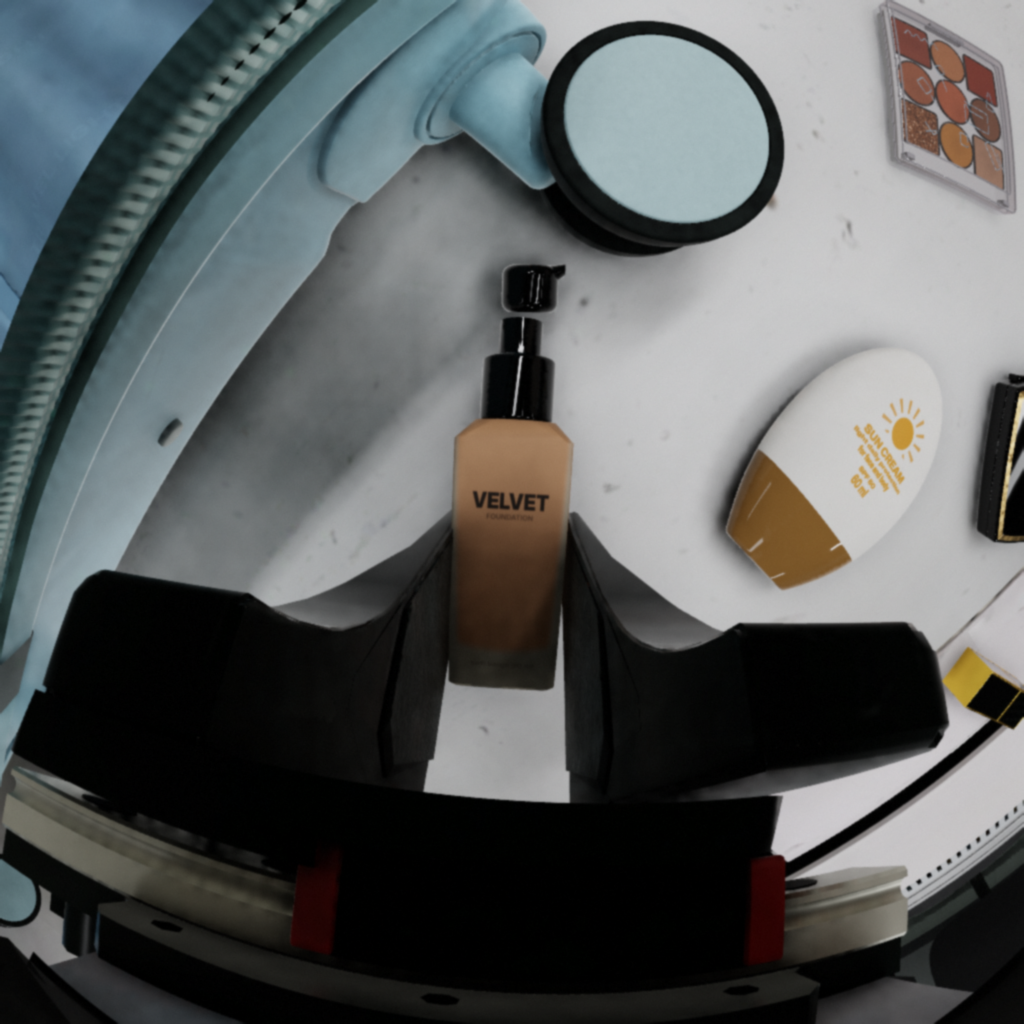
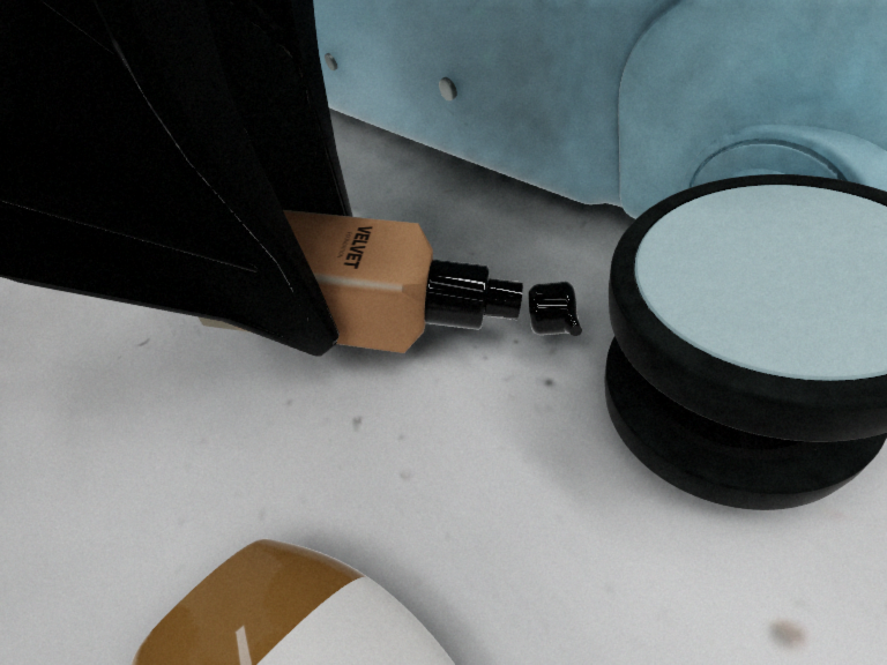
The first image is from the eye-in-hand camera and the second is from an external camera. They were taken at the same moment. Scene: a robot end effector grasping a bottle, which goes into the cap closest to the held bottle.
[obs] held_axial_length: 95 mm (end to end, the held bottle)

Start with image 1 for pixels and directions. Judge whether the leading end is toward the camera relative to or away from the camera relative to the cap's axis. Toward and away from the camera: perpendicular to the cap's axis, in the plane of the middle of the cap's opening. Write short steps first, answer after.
Image 1: leading end at [521, 322], cap at [529, 312]
Image 2: leading end at [519, 301], cap at [530, 310]
Let g be the gap along the axis, d the offset away from image 1's camera, and s the offset to the right in image 1
s ≈ -1.9 mm
In image 1 it looks 2.9 mm out along the axis: 1.0 g = 2.9
In image 2 it looks -2.9 mm across the axis (down is positive): 0.68 d + 0.74 s = -2.9
Solving: g = 2.9 mm, d = -2.2 mm
So: toward
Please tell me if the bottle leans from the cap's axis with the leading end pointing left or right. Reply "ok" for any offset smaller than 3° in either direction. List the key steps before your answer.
Leading end at [521, 322]
50 mm back along its center line: [511, 510]
If it were straight, that would be at [516, 499]
The difference has a component of 4.0 px left
At about 3.63 px/mm, that's 4.0 / 3.63 = 1.1 mm
Its back end leans asin(1.1 / 50) = 1° that way, so its leading end points right
So: ok
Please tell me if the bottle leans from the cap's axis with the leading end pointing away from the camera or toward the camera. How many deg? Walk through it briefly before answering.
If it were straight, the bottle would be seen about 91° from end-on
It's seen about 75° from end-on
Its back end leans 91 - 75 = 16° toward the camera, so its leading end points away from the camera
So: away, 16°
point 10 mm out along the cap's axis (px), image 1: [528, 348]
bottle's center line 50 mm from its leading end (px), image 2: [351, 281]
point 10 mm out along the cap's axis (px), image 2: [496, 313]
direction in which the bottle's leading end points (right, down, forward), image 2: [0.99, 0.12, -0.04]
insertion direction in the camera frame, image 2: [0.97, -0.08, -0.24]
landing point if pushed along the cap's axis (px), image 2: [529, 300]
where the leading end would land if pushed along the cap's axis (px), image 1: [522, 311]
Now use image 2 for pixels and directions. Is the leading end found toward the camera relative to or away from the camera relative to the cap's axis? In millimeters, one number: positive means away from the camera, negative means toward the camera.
-0.4
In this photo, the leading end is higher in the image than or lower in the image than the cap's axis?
higher
